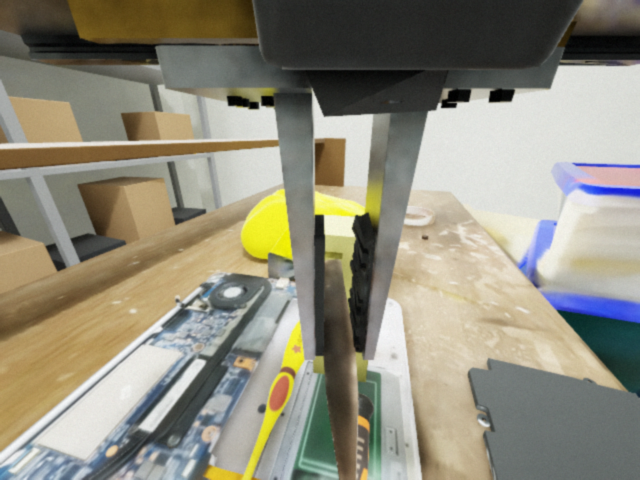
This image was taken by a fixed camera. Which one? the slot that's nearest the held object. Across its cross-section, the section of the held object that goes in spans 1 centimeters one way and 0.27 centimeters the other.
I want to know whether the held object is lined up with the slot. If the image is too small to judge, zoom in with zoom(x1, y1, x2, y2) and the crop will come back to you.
zoom(260, 240, 360, 340)
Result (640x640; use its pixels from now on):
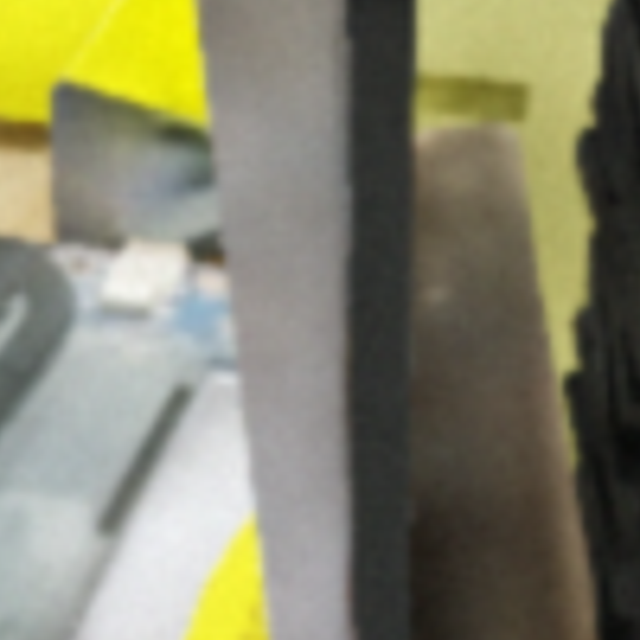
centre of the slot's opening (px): [467, 97]
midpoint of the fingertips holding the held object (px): [495, 616]
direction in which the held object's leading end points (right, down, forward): [0.01, -0.43, 0.90]

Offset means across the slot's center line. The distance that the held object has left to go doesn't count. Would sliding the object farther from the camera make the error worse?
Yes

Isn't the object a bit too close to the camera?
No

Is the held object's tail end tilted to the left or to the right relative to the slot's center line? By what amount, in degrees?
right, 12°

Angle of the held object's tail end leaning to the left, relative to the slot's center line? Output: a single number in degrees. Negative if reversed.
-12
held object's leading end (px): [465, 135]
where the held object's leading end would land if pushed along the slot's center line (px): [473, 113]
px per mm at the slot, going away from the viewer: 9.3
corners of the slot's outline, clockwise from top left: [408, 71], [528, 83], [527, 124], [407, 111]
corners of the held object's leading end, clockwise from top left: [415, 128], [513, 121], [514, 142], [417, 148]
